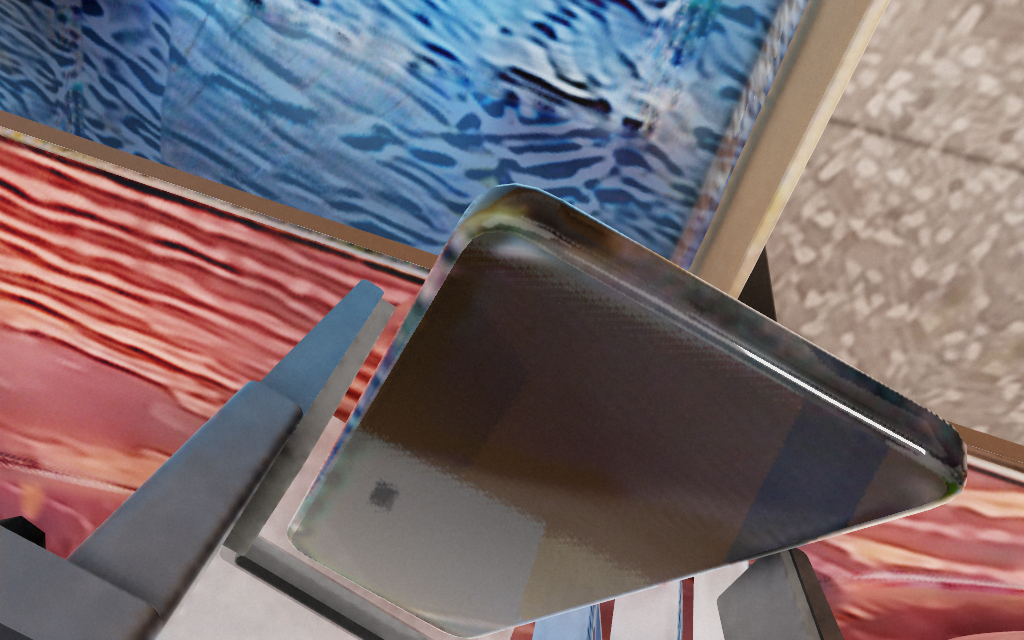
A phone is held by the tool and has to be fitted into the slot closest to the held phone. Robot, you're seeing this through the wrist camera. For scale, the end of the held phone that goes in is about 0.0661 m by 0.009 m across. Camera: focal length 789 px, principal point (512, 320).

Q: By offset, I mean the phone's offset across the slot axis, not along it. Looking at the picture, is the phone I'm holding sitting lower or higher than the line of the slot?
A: higher

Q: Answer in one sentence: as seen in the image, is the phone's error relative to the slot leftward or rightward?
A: Its error is rightward.

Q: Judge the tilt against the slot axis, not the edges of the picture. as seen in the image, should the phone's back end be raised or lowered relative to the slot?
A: it should be raised.

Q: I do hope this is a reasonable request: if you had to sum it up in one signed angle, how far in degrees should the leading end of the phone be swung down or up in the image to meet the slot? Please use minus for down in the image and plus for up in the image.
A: -4°

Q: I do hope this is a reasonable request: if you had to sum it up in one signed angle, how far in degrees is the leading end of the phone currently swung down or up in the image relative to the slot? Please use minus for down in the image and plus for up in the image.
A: +4°

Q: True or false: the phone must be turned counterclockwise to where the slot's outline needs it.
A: False
